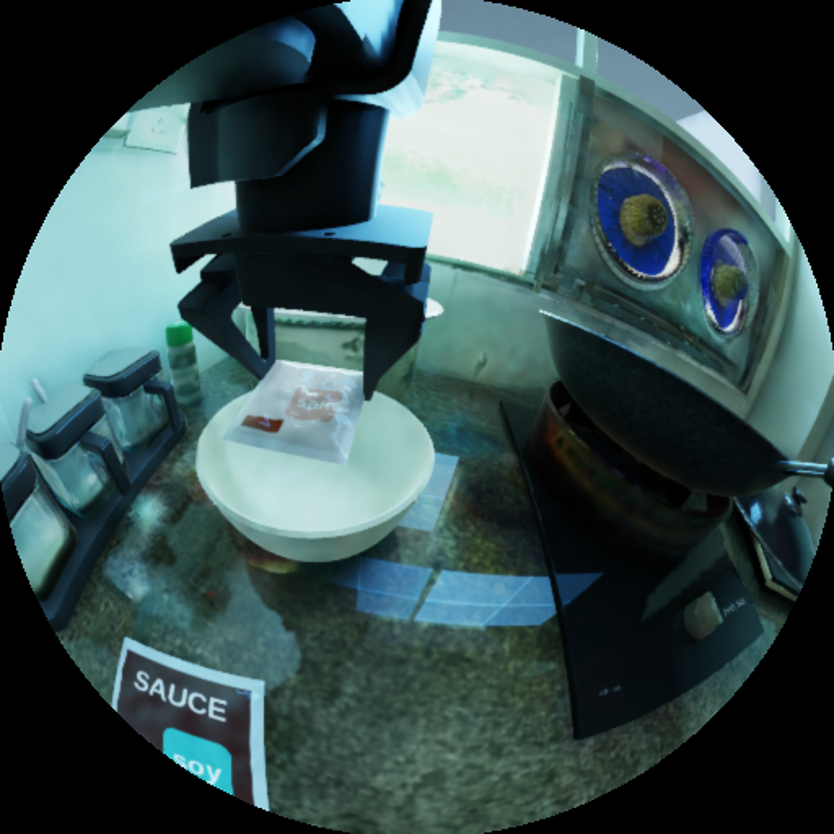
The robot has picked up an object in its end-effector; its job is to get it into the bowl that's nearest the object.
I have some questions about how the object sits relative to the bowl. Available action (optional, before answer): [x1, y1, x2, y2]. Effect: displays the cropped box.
[110, 170, 600, 660]
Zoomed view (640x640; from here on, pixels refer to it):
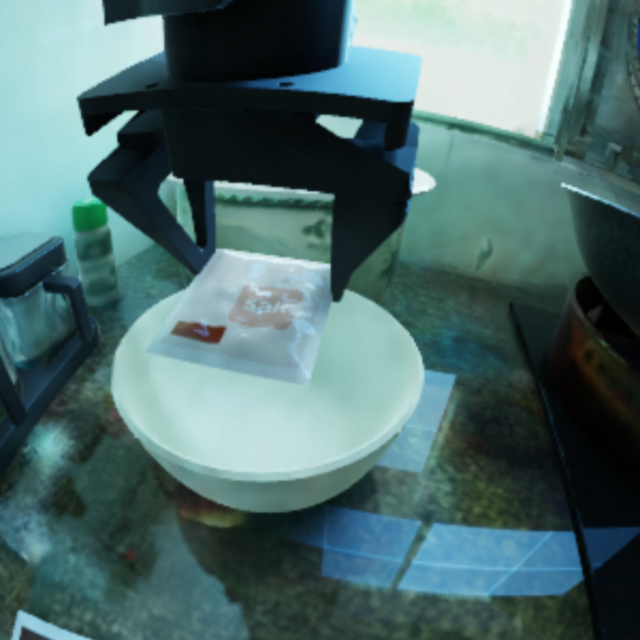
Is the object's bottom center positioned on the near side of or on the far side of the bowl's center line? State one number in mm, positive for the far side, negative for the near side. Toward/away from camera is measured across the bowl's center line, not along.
-19
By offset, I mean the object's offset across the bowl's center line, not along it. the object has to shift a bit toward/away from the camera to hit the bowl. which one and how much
away, 19 mm
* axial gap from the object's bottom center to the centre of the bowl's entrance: 34 mm
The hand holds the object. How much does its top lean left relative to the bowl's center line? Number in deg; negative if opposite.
4
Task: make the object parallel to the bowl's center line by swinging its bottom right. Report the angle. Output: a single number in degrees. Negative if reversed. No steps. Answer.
-4
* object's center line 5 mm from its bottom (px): (250,294)
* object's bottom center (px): (251,303)
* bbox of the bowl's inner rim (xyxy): [116, 276, 417, 469]
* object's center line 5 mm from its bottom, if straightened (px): (251,293)
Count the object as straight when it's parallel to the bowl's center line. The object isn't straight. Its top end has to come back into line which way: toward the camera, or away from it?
away
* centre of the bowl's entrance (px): (266,343)
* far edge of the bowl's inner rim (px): (263,276)
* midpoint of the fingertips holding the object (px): (270,281)
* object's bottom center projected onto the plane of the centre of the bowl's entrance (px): (254,367)
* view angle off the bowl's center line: 54°
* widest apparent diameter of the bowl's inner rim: 301 px
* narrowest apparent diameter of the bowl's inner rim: 193 px
